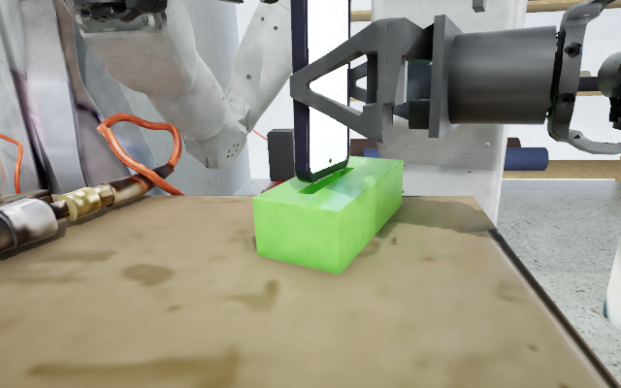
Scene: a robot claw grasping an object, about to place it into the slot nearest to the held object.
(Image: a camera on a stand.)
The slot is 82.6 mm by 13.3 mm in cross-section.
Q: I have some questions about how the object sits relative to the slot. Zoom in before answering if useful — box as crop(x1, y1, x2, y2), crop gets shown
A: crop(160, 0, 450, 290)
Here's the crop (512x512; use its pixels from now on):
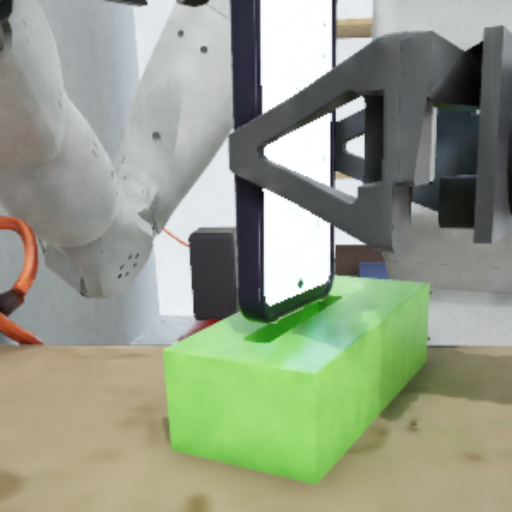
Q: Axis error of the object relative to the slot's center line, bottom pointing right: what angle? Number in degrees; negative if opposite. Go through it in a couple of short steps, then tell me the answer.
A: Bottom at (291,310)
50 mm back along its center line: (290,201)
If it were straight, that would be at (288,201)
The difference has a component of 1.8 px right
At about 2.25 px/mm, that's 1.8 / 2.25 = 0.8 mm
Its upper end leans asin(0.8 / 50) = 1° that way, so its bottom points left
Final answer: -1
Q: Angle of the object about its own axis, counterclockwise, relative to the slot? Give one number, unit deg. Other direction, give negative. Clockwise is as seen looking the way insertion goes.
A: 1
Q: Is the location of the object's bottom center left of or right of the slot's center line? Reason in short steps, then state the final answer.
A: Bottom at (291,310), slot at (297,316)
Gap along the axis ≈ 2.6 mm
Pushed straight in, it lands at (291,315)
Its miss has a component of 6.0 px left
Scale that way ≈ 2.15 px/mm
Offset = 6.0 / 2.15 = 2.8 mm
Final answer: Left
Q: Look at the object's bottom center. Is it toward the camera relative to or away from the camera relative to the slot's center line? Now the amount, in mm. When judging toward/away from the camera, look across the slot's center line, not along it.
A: Can't tell exactly from this view: probably between 8.0 mm toward and 4.0 mm away. I'd look again from closer, or from another side.
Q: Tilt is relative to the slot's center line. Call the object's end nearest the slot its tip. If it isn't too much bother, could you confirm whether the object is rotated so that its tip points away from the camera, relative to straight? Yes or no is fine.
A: No
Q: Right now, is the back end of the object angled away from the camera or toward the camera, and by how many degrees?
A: Away from the camera, 3 degrees
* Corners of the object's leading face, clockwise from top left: (245,324), (309,296), (330,298), (268,327)
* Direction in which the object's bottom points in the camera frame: [0.02, 0.97, 0.26]
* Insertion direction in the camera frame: [0.03, 0.95, 0.31]
